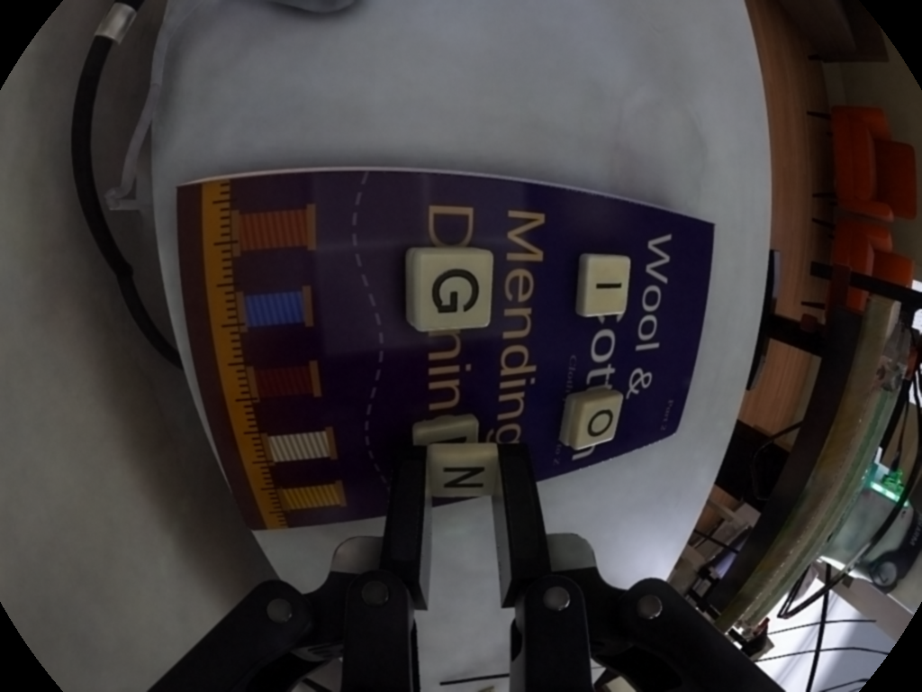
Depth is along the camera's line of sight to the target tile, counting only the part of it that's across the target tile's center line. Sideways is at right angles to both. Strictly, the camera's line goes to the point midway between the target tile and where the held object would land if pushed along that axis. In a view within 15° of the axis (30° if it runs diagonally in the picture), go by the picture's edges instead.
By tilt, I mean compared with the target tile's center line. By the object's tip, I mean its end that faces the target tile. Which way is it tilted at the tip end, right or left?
right
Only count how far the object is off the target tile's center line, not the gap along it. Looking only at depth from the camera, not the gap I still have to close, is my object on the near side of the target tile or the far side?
It's on the far side.
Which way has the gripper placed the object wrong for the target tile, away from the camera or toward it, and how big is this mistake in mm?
Away from the camera, 2.1 mm.
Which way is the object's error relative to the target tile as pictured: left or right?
Right
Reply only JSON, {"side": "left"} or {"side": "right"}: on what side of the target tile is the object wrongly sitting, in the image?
{"side": "right"}
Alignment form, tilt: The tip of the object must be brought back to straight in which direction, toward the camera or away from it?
The tip must be brought back 2° away from the camera.
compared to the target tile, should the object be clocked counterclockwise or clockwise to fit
clockwise
